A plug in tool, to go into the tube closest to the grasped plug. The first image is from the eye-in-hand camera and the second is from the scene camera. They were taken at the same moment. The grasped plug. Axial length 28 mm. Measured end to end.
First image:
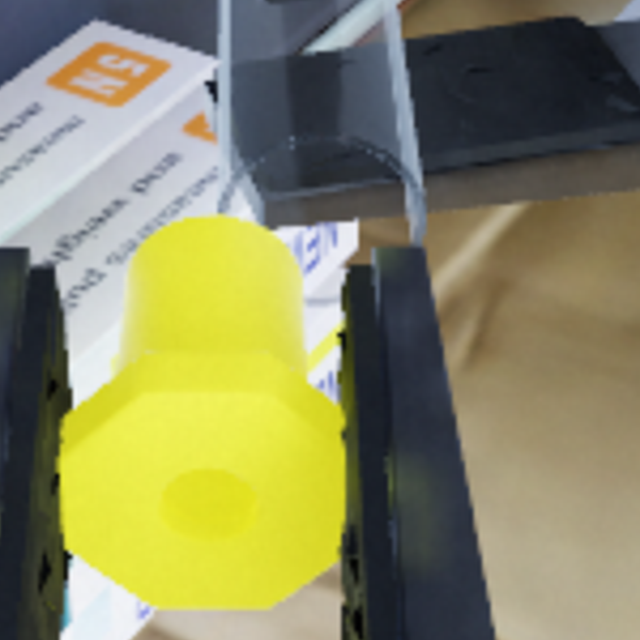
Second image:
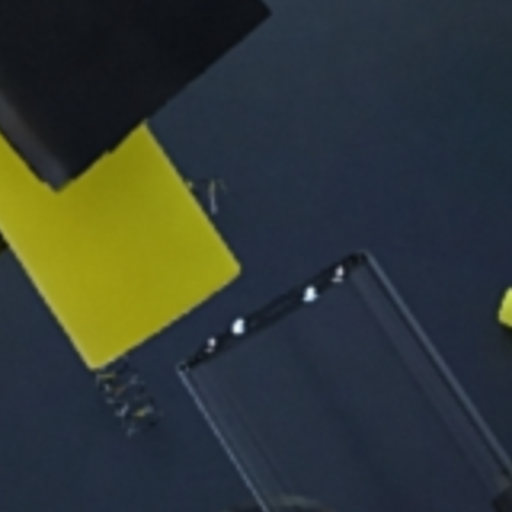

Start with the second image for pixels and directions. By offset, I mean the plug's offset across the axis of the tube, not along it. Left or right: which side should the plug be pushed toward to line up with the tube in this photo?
right
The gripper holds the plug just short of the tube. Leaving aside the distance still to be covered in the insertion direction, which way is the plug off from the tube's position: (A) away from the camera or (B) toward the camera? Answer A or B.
A
